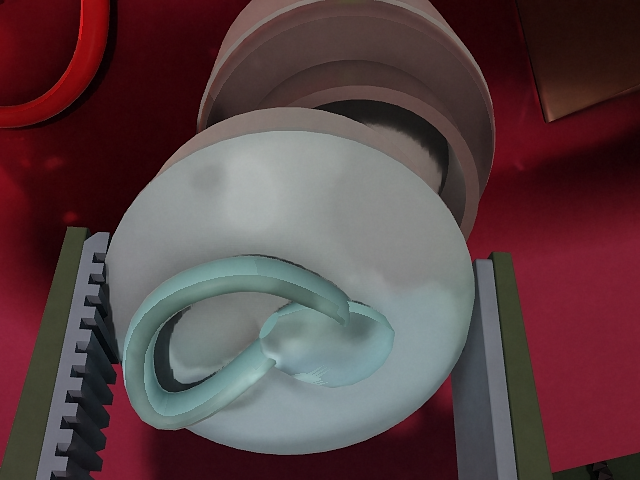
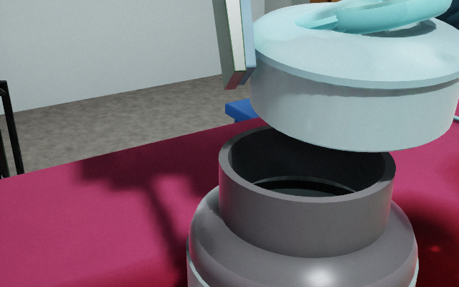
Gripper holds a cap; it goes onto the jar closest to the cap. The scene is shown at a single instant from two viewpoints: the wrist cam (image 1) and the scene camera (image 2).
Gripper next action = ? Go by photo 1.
Tilt the cap's rear end 5.5° farther from the camera, pivoting on its leading end. Shift the cap 14.7 mm right and 2.0 mm closer to the camera. Then slide it straight on.
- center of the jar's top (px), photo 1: (354, 206)
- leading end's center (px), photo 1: (290, 256)
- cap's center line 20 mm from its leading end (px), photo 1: (290, 305)
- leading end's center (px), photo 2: (347, 102)
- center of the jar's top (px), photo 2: (305, 156)
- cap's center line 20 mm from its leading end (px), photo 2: (356, 43)
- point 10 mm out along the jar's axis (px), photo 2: (307, 128)
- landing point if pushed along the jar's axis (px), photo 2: (342, 148)
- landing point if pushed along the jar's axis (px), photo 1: (291, 218)
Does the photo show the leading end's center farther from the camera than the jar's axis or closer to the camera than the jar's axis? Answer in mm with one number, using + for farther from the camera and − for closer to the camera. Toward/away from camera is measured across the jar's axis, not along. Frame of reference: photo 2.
+8.7
